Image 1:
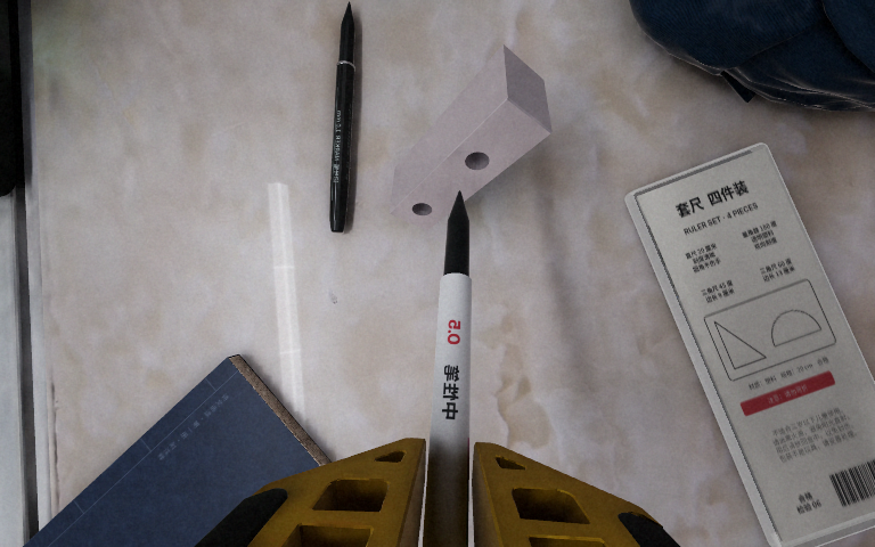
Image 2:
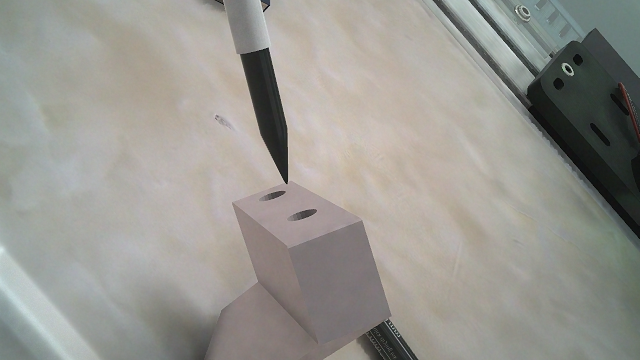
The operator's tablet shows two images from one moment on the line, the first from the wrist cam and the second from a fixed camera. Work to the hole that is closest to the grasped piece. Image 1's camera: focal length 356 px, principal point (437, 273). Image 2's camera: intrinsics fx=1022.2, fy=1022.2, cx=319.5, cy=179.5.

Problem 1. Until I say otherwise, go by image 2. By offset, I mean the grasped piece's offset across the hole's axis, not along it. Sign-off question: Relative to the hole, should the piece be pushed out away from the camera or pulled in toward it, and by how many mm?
In toward the camera, 9.3 mm

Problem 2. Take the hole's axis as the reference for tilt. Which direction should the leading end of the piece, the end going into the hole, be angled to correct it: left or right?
right

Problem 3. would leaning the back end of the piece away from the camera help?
yes

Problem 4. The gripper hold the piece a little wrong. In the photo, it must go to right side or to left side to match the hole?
Right side

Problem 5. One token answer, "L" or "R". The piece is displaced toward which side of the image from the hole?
L
